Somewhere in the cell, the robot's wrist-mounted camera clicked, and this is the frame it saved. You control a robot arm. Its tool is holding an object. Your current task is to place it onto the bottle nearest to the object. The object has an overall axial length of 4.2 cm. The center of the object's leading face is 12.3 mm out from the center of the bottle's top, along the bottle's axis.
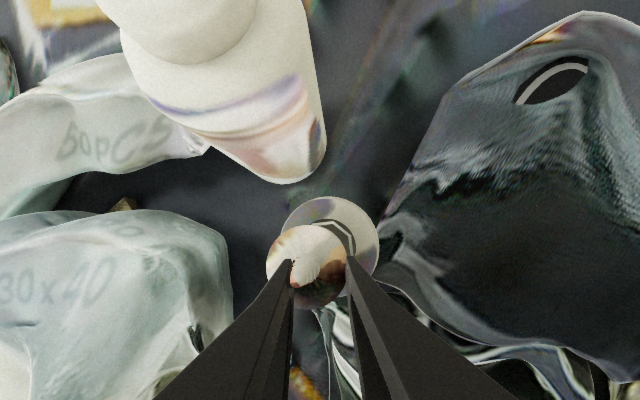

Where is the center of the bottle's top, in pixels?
(325, 249)

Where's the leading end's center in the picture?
(309, 262)

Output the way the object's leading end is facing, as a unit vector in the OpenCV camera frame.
[0.07, 0.09, 0.99]

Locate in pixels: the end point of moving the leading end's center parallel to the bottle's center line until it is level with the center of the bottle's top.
(312, 259)

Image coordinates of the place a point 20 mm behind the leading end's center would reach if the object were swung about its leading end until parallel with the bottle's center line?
(304, 268)

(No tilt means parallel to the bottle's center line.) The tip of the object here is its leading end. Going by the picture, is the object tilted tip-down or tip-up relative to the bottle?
tip-up

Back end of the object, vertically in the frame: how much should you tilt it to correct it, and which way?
2°, up

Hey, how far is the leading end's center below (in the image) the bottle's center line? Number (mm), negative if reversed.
6

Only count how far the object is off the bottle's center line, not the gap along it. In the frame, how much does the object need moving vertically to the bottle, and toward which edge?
6 mm, toward the top edge
